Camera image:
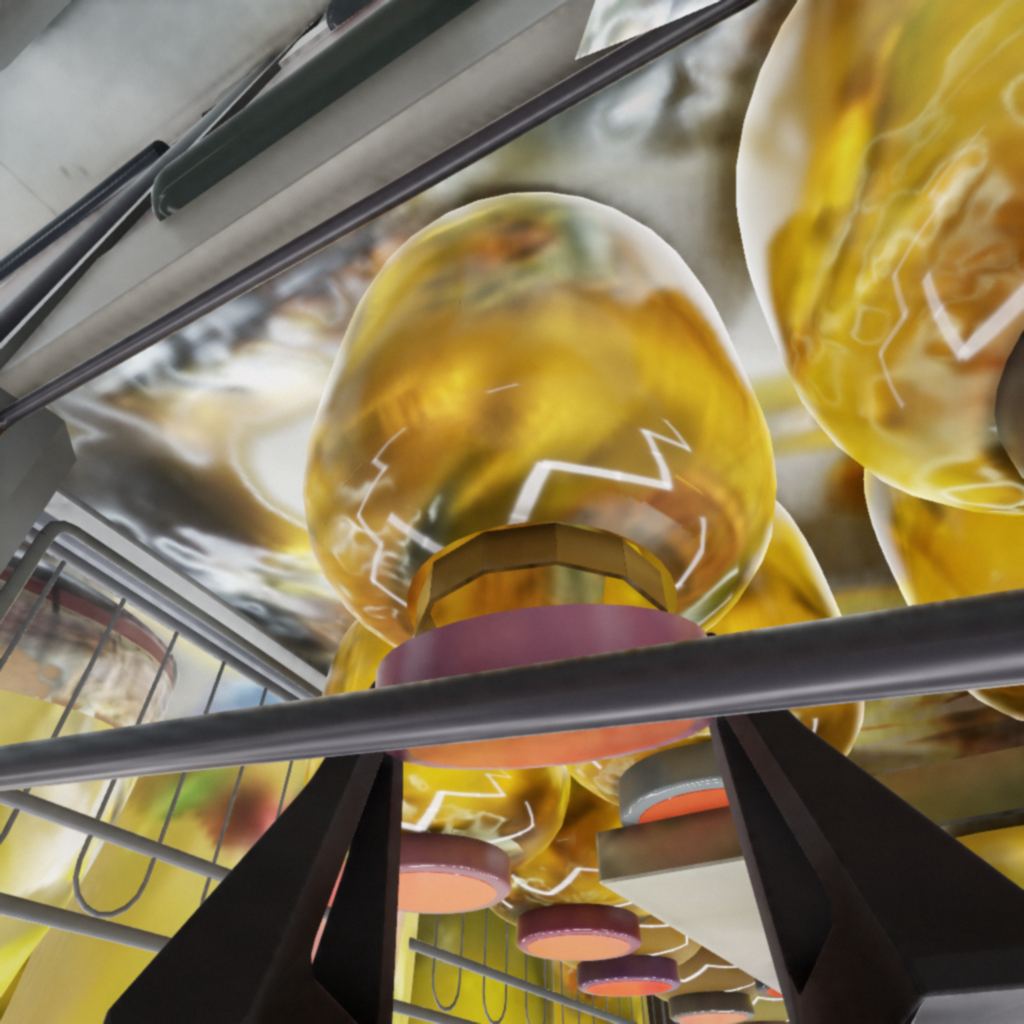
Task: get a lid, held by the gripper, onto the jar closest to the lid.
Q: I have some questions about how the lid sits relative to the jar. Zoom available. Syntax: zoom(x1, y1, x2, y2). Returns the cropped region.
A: zoom(410, 370, 940, 900)
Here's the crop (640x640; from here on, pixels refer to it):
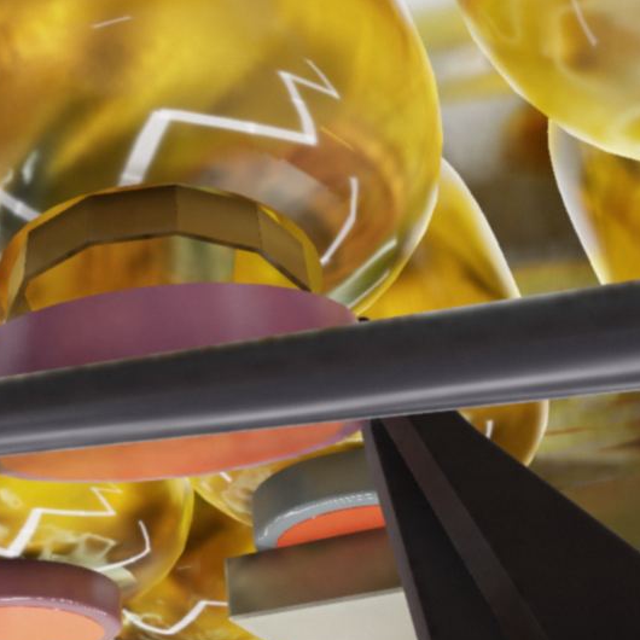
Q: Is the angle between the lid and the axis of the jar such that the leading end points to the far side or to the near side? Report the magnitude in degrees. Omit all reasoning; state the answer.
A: Near side, 14 deg
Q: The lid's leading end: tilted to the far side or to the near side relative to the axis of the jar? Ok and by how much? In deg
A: Near side, 14 deg
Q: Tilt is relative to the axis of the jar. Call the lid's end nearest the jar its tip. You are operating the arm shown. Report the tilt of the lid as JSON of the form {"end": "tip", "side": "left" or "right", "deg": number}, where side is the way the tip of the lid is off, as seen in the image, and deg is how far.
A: {"end": "tip", "side": "left", "deg": 4}
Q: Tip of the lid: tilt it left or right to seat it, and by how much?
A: Right by 4°
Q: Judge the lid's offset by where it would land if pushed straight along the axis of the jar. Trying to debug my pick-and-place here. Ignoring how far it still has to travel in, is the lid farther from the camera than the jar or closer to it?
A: Closer
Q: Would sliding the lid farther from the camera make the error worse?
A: No
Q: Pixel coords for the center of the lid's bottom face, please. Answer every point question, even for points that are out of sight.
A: [160, 360]
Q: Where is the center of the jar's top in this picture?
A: [161, 330]
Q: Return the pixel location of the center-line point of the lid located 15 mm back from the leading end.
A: [170, 445]
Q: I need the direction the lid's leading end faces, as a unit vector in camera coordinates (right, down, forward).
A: [-0.09, -0.86, 0.51]
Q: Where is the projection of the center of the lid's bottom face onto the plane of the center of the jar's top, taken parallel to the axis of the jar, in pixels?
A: [158, 305]
